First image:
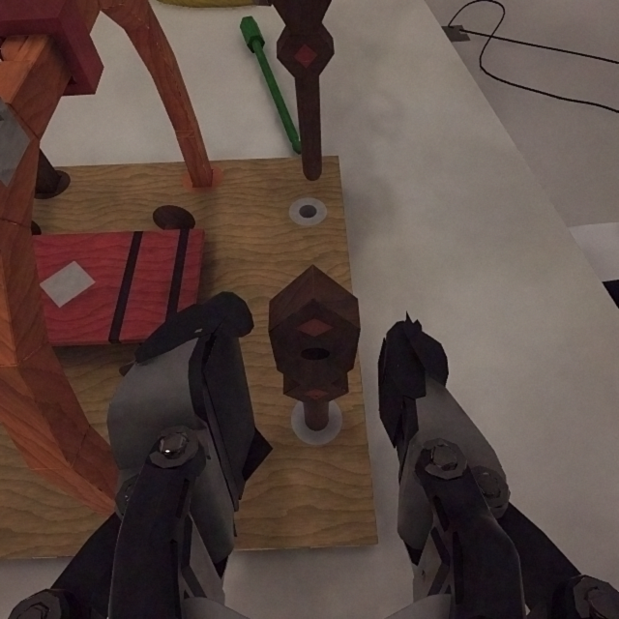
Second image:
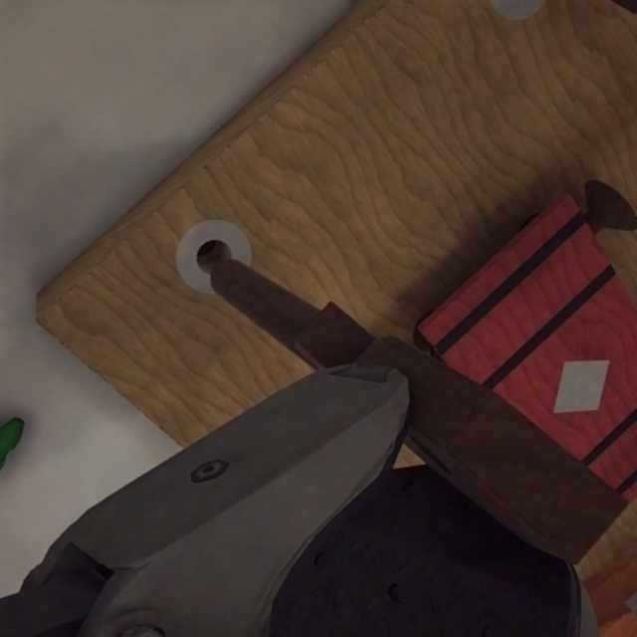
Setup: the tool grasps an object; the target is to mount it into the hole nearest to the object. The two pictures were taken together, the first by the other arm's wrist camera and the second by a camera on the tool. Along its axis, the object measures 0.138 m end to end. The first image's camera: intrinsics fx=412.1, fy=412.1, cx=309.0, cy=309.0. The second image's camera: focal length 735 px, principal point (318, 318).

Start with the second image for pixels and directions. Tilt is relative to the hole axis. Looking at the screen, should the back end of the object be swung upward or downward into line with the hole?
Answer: downward

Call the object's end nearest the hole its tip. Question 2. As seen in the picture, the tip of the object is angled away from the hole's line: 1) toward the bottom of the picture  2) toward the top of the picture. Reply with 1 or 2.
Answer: 1

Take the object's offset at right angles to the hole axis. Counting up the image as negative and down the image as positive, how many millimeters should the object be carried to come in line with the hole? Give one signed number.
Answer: +2 mm

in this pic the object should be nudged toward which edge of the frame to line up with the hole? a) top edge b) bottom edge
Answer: b

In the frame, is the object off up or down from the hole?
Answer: up

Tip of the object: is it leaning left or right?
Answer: Left.

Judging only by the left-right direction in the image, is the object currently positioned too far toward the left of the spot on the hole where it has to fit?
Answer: Yes
